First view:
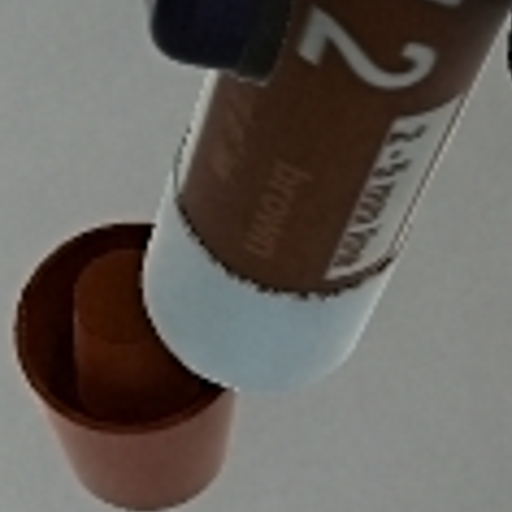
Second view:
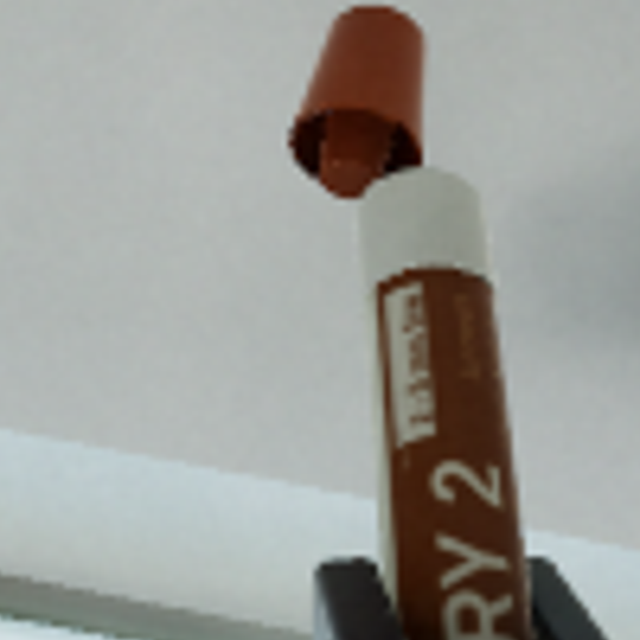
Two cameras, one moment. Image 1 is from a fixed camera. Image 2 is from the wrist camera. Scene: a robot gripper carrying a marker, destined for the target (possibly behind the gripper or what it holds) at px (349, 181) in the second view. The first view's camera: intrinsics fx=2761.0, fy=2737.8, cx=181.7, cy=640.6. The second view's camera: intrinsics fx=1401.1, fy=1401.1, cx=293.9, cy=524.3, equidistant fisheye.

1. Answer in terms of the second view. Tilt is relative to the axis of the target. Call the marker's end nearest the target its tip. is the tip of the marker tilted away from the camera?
yes

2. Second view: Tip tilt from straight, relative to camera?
3° away from the camera.

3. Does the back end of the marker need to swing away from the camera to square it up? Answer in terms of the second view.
Yes

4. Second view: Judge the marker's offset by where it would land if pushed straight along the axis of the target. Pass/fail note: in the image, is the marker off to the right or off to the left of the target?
Off to the right

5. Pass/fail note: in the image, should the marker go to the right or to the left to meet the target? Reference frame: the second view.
To the left

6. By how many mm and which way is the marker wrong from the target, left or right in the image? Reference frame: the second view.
10.0 mm right

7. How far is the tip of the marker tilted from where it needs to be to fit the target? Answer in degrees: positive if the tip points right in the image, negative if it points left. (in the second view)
-11°
